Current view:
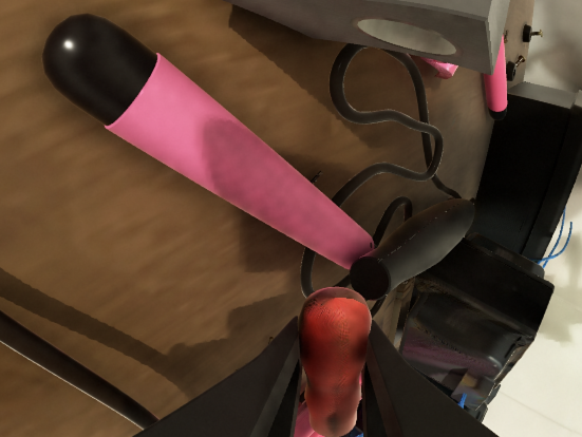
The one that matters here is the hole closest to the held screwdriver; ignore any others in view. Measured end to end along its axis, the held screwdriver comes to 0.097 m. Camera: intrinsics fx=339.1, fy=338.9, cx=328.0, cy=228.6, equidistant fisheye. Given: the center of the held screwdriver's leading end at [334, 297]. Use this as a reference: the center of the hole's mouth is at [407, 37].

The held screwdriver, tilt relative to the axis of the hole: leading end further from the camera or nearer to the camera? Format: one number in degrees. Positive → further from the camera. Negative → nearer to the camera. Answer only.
-5
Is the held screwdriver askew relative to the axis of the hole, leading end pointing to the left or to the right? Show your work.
Leading end at [334, 297]
50 mm back along its center line: [334, 403]
If it were straight, that would be at [301, 404]
The difference has a component of 30.7 px to the right
At about 2.7 px/mm, that's 30.7 / 2.7 = 11.4 mm
Its rear end leans asin(11.4 / 50) = 13° that way, so its leading end points to the left
So: left
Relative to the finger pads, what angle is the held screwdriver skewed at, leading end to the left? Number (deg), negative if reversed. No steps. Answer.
2
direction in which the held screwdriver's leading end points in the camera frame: [-0.01, -0.91, -0.41]
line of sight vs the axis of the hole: 77 degrees
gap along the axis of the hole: 70.6 mm
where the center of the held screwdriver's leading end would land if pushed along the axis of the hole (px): [406, 37]
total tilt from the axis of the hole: 14 degrees
